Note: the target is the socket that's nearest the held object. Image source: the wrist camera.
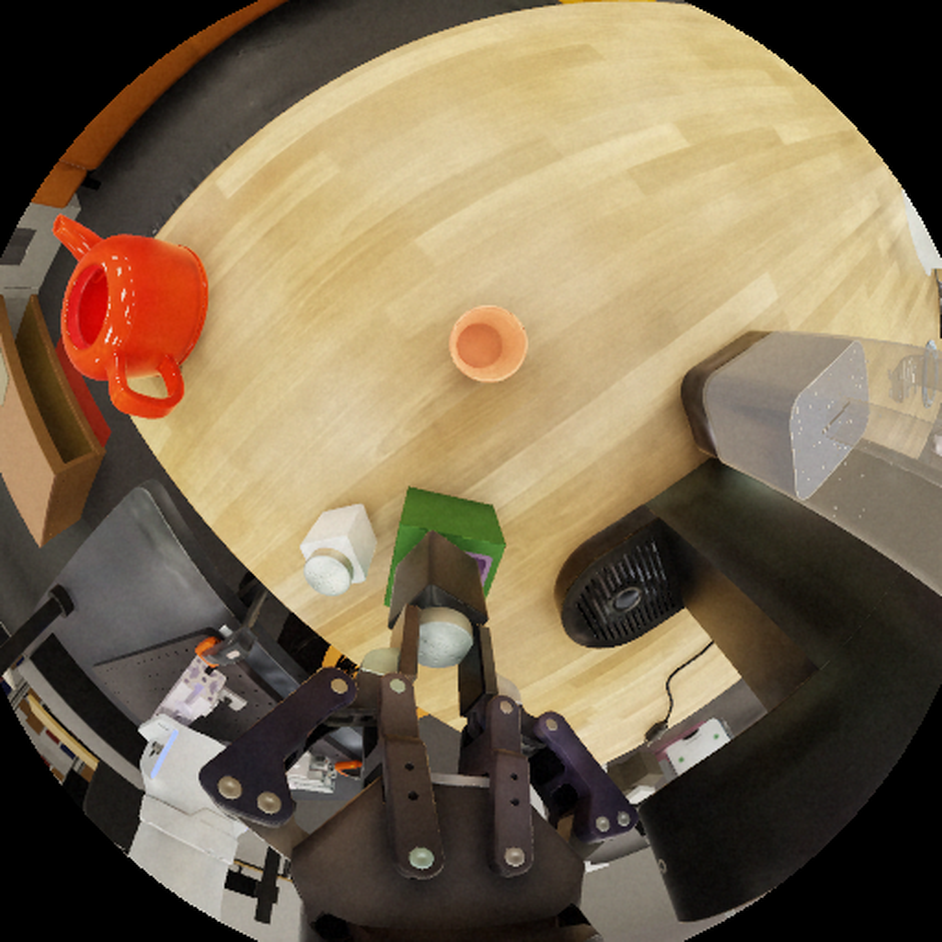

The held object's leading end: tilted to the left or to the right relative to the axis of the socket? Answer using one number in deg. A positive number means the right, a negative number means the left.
-1

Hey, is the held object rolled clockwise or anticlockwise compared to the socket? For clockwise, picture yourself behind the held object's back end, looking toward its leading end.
clockwise

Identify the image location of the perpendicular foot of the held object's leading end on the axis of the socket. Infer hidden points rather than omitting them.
(447, 585)

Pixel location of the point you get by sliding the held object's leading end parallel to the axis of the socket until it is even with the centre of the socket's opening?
(436, 559)

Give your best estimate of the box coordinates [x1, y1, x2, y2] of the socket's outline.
[408, 547, 487, 609]

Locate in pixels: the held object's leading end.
(436, 564)

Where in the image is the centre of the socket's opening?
(446, 580)

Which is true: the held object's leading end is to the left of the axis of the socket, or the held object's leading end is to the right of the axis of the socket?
left

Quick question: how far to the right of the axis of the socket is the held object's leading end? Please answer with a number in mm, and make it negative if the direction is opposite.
-6

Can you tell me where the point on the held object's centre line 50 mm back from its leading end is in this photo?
(437, 623)

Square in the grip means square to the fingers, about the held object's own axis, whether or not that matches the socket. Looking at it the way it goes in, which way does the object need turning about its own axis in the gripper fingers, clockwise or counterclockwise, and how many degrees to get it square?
17° counterclockwise

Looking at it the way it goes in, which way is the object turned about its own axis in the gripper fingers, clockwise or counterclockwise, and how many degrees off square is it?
17° clockwise

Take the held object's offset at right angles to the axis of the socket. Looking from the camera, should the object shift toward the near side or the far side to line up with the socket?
Far side

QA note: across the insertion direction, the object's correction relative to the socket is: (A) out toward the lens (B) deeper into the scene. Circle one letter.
B

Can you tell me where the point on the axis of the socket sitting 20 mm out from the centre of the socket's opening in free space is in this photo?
(447, 600)

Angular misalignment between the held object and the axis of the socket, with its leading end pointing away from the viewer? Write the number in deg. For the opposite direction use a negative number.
0
